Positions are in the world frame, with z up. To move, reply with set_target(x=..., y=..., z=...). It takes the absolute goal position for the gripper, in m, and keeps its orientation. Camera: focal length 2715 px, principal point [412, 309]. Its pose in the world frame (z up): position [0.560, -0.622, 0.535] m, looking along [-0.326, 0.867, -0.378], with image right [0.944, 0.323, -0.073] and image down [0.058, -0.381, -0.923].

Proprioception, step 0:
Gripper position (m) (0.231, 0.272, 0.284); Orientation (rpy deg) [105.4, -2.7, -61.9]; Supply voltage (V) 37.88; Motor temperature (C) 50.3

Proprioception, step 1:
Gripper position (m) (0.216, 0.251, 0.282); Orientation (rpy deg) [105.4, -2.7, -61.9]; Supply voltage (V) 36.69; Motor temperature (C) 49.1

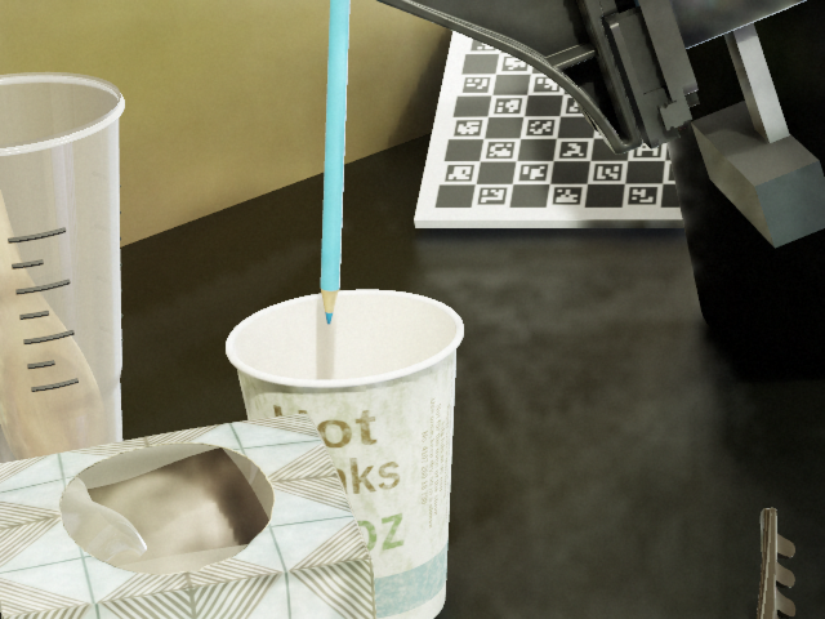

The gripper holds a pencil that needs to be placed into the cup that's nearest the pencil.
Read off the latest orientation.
[105.4, -2.7, -61.9]
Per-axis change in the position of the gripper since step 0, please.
(-0.015, -0.021, -0.002)
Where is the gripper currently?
(0.216, 0.251, 0.282)
